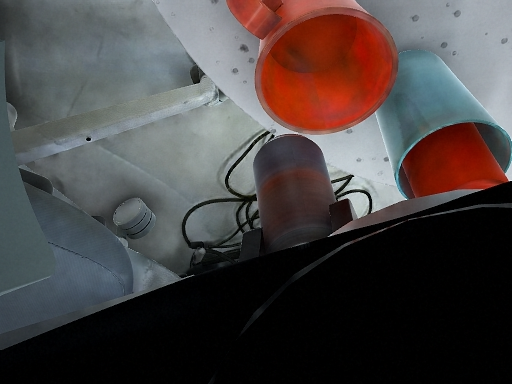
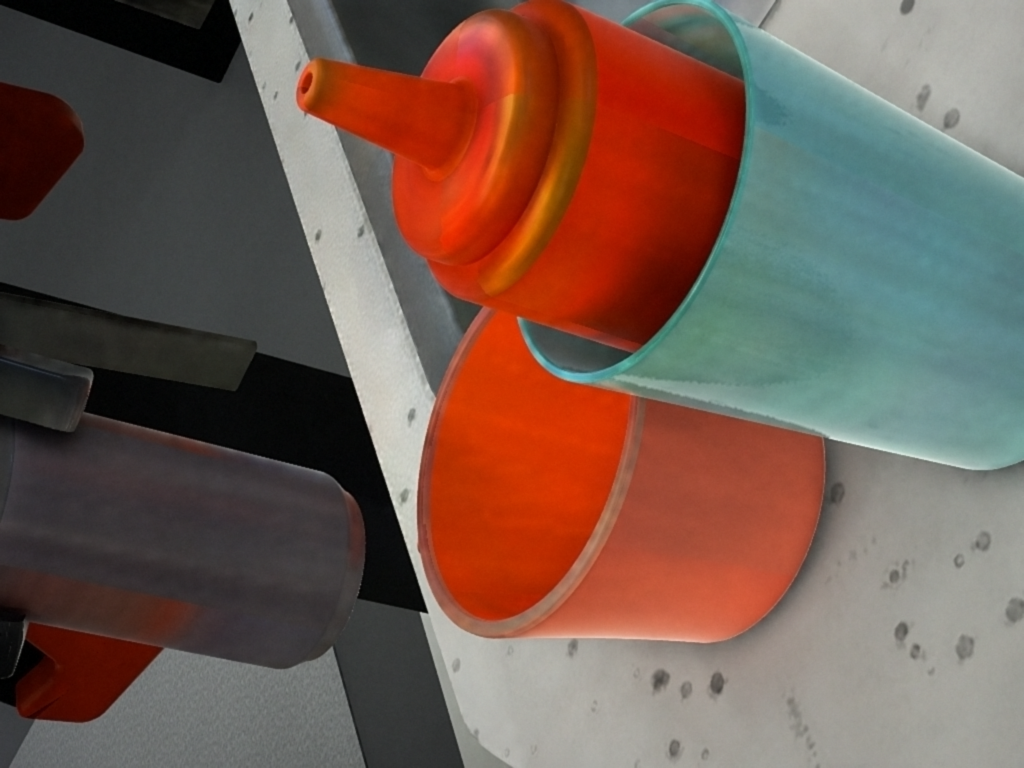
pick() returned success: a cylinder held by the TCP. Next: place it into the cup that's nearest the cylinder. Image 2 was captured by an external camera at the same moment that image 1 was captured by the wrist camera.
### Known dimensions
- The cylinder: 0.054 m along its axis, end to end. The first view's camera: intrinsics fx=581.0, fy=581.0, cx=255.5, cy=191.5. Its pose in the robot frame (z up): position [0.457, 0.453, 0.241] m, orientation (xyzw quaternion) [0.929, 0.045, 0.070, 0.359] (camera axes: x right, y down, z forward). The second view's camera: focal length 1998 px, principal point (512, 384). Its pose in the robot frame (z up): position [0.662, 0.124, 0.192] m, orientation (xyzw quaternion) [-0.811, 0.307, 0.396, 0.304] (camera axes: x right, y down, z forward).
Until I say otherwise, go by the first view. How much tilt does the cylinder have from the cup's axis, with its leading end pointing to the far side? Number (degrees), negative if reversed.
-0.2
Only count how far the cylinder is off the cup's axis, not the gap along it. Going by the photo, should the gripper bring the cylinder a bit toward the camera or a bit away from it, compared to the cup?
A bit toward the camera, 11.2 mm.
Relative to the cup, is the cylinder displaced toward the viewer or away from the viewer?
Away from the viewer
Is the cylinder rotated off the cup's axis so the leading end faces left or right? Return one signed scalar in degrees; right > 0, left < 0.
+0.4
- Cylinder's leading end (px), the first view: (287, 158)
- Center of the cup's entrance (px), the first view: (327, 77)
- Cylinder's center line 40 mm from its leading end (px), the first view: (303, 234)
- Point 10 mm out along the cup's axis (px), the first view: (331, 90)
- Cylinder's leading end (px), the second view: (322, 574)
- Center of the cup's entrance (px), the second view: (518, 440)
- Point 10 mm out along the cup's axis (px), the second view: (461, 424)
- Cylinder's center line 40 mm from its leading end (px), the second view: (46, 513)
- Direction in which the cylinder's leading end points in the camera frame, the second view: [0.83, 0.24, 0.50]
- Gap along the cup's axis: 28.5 mm
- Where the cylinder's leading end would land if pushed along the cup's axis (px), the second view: (495, 614)
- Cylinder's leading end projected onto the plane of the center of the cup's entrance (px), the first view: (277, 115)
